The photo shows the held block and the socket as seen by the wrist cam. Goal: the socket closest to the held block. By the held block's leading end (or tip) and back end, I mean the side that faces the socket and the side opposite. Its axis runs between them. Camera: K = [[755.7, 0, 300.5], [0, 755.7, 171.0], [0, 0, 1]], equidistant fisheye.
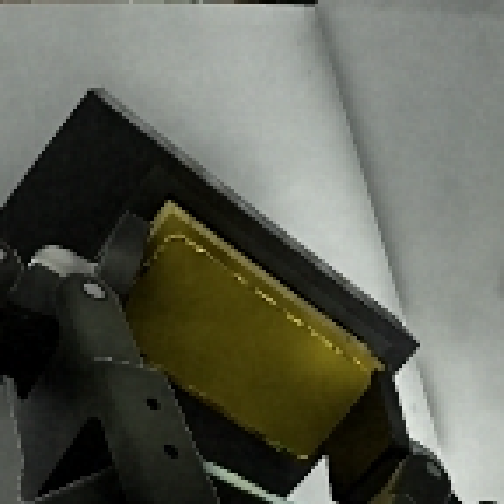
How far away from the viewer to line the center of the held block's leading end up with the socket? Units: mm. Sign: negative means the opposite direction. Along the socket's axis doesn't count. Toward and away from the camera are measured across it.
0
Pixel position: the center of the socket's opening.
(231, 318)
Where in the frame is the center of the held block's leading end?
(231, 323)
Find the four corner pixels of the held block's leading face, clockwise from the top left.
(169, 199), (363, 343), (290, 434), (92, 299)
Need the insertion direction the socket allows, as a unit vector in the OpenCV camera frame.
[-0.14, -0.13, 0.98]
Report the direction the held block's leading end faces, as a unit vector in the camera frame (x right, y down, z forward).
[-0.20, -0.10, 0.97]
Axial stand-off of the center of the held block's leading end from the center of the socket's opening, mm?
Unclear from this far: roughly 0 to 14 mm. A closer look would settle it.
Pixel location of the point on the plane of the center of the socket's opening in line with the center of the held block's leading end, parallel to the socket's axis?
(231, 319)
